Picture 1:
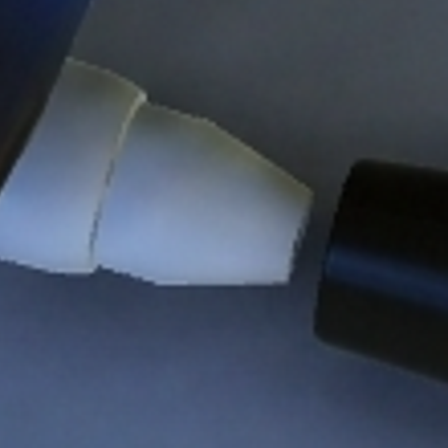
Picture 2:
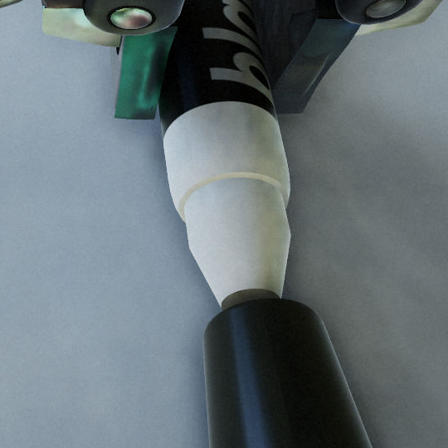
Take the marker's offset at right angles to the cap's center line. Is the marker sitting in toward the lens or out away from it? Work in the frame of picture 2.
in
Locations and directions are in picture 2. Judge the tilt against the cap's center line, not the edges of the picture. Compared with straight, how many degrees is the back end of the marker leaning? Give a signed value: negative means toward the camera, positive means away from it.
-4°
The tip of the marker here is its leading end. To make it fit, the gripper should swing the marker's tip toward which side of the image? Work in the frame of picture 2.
Right
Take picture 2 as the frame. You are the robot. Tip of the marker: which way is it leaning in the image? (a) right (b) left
b
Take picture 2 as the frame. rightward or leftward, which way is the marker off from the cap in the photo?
leftward
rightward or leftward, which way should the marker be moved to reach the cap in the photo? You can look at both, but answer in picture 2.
rightward
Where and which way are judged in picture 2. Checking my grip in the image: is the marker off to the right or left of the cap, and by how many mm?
Left, 0.7 mm
